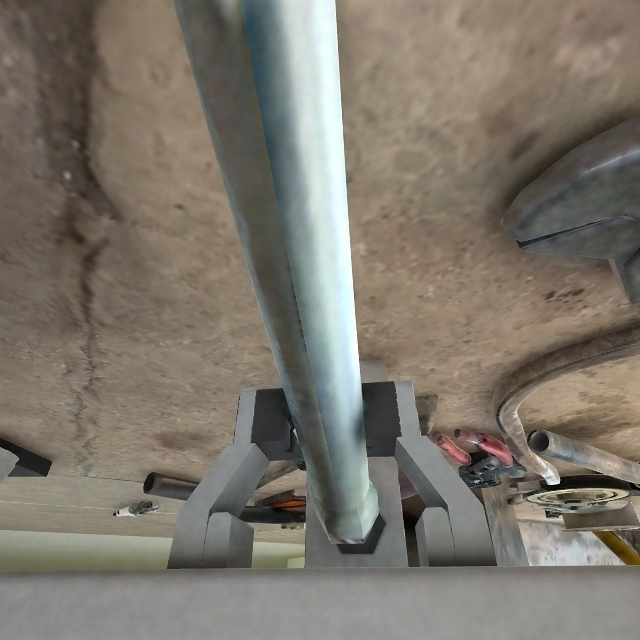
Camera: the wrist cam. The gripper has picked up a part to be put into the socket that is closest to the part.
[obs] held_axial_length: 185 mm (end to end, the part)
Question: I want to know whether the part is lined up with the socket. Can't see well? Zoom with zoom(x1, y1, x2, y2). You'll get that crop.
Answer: zoom(250, 340, 460, 550)
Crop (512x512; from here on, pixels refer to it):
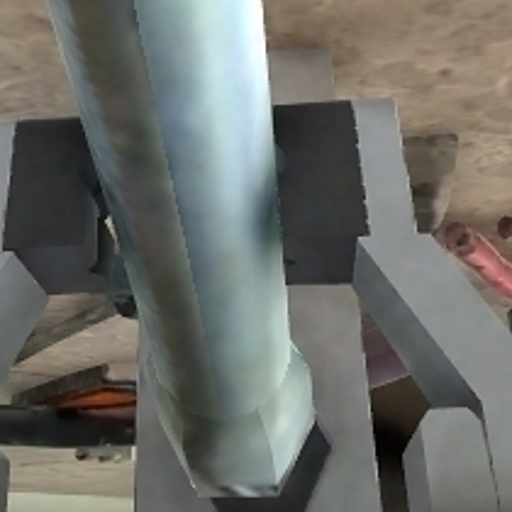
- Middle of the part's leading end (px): (237, 426)
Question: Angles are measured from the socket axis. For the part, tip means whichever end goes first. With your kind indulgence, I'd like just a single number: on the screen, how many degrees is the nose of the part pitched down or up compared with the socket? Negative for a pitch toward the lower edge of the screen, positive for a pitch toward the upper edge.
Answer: -13°
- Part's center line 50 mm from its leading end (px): (212, 283)
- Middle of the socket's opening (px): (256, 442)
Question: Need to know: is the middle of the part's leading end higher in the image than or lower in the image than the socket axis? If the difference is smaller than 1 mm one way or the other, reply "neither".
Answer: neither
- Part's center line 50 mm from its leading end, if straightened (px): (213, 368)
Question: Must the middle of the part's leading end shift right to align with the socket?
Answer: Yes
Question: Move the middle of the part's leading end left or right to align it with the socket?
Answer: Right
